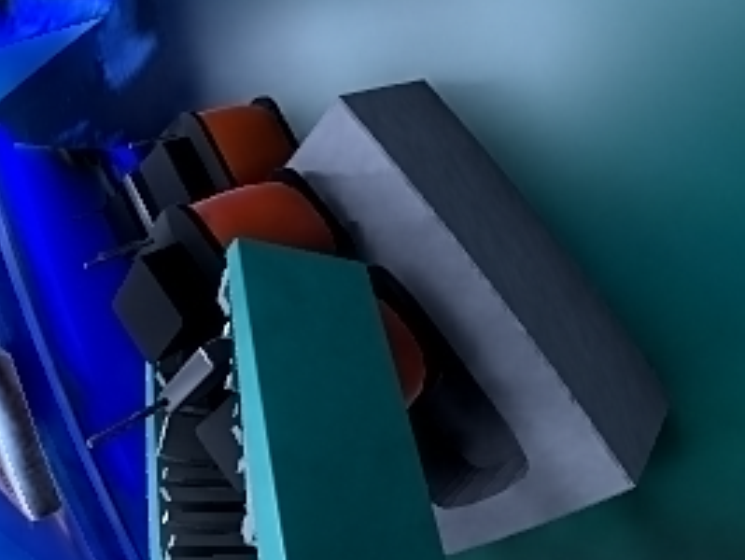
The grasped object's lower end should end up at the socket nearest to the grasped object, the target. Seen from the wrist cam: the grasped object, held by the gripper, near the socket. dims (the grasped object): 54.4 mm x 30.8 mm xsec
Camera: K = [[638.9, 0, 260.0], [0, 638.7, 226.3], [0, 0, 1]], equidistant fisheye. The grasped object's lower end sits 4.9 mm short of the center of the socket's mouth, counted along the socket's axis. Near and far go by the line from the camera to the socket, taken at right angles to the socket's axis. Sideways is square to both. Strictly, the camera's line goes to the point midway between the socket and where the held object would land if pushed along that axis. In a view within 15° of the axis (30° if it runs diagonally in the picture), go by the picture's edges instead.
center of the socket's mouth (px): (412, 395)
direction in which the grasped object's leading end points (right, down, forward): [0.69, -0.28, 0.67]
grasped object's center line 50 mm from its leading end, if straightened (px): (129, 407)
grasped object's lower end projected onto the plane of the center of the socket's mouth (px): (344, 290)
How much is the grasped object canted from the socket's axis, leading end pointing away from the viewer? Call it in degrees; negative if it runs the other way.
0
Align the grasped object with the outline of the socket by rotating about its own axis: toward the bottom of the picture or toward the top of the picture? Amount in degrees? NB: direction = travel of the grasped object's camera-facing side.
0°
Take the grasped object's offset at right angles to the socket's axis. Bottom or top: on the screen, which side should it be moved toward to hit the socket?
bottom
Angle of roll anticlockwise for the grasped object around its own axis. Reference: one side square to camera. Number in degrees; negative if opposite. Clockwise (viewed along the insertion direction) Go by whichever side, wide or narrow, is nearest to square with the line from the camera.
9
